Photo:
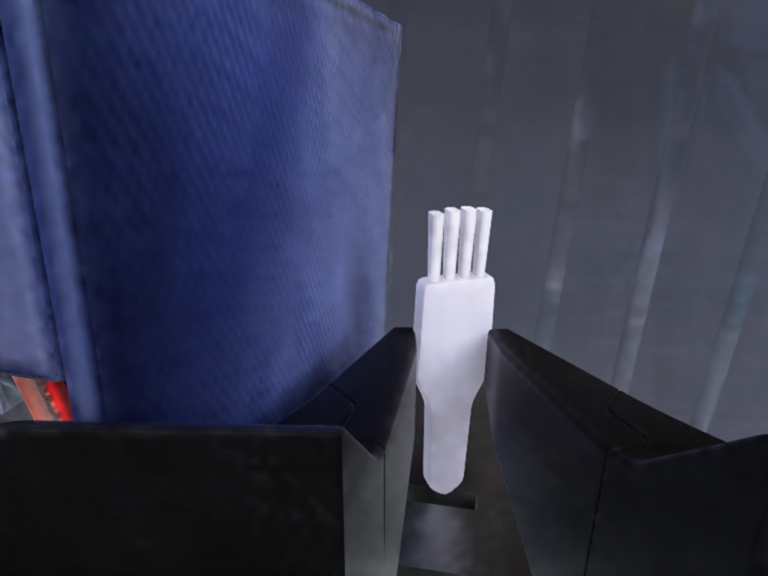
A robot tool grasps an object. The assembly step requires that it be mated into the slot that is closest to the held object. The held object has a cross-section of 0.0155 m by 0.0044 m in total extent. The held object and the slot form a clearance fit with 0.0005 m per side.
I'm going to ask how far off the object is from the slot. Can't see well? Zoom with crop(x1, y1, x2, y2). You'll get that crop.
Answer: crop(320, 236, 660, 576)
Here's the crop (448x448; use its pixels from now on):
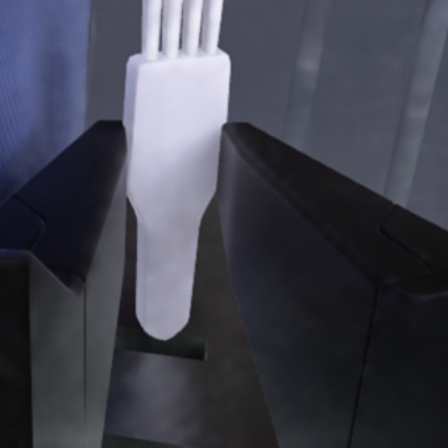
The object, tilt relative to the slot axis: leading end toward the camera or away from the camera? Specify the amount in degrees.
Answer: 2 deg away
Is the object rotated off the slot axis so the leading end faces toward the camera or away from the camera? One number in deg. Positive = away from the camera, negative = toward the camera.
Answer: 2
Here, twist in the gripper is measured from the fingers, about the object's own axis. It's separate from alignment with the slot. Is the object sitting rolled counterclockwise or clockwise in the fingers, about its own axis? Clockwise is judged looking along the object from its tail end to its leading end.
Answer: Counterclockwise
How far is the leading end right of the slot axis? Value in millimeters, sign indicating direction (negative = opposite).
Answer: 0.5
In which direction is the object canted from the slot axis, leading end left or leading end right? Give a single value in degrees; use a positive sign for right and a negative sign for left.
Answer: 1
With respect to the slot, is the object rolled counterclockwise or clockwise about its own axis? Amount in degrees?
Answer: 27 deg counterclockwise
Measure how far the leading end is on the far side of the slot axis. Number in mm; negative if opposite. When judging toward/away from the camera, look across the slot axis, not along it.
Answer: -0.1
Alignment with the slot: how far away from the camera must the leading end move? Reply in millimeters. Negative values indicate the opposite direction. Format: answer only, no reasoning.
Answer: 0.1
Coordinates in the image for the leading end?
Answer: (161, 332)
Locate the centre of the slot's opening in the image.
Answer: (157, 342)
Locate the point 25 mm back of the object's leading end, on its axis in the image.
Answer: (169, 203)
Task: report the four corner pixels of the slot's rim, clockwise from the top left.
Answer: (110, 325), (207, 338), (207, 361), (106, 347)
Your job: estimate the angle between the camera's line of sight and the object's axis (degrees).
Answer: 48
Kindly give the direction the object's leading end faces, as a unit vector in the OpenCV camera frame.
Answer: [-0.01, 0.93, 0.38]
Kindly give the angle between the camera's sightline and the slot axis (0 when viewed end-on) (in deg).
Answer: 50
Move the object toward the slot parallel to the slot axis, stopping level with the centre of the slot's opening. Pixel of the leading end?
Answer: (160, 343)
